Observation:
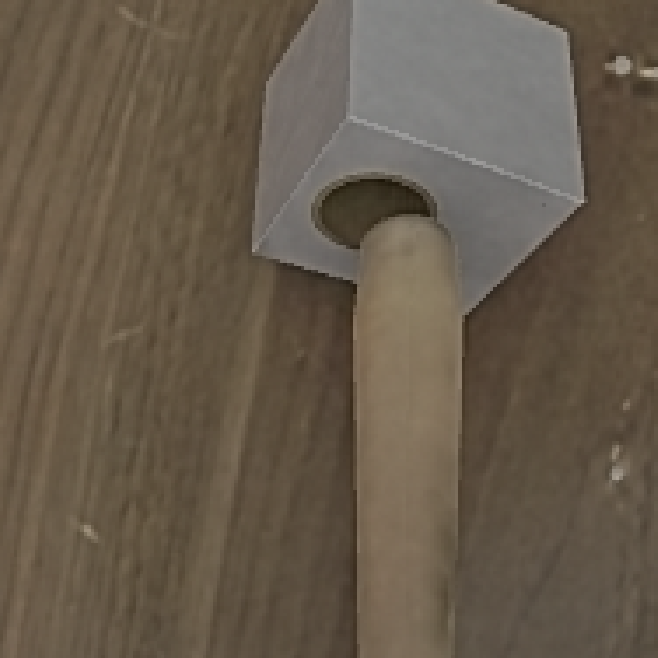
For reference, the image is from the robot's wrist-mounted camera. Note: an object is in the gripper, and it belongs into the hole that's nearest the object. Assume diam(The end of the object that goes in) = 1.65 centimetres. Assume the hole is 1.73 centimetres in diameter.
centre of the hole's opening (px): (374,213)
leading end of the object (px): (409,234)
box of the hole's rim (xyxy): [319, 178, 429, 245]
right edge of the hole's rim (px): (429,213)
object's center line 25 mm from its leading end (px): (408,365)
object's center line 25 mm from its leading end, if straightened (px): (409,364)
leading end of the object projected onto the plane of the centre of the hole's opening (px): (409,227)

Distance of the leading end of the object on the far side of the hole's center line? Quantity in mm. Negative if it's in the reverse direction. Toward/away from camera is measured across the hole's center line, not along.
3.5

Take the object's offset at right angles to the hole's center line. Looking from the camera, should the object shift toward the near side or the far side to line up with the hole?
Near side
